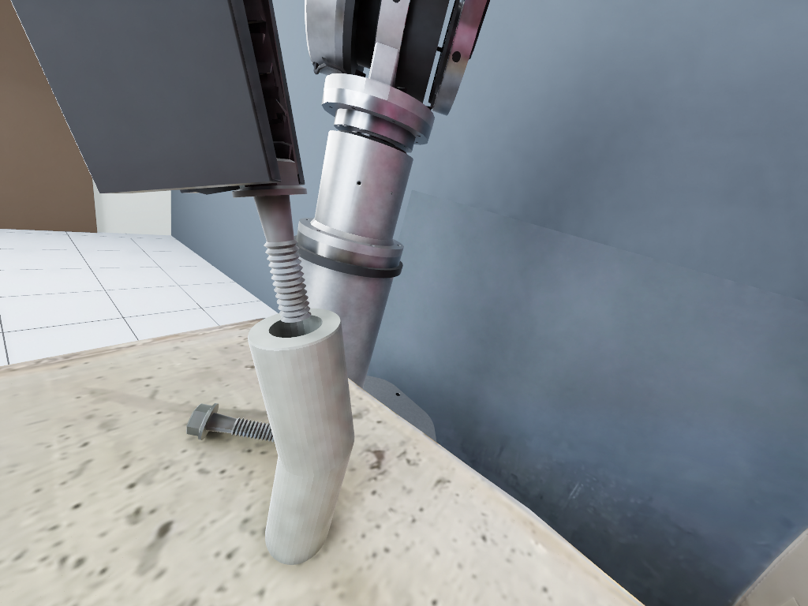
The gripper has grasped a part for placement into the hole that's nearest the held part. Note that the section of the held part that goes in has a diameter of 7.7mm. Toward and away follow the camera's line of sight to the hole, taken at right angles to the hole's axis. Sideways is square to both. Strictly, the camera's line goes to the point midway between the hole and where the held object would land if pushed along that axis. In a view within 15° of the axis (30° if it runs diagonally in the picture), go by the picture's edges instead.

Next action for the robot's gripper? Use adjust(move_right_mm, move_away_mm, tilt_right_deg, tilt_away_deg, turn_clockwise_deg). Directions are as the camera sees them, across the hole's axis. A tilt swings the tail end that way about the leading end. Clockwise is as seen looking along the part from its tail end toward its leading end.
adjust(-0.4, -0.1, 1, -1, 0)
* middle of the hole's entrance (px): (296, 325)
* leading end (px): (296, 316)
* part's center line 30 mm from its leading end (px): (271, 195)
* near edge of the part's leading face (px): (297, 321)
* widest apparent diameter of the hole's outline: 55 px
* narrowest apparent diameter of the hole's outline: 21 px
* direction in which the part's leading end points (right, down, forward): [0.05, 0.93, 0.37]
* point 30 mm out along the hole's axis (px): (274, 207)
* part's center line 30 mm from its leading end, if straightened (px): (274, 195)
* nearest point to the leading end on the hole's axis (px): (294, 316)
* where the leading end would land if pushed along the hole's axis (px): (297, 324)
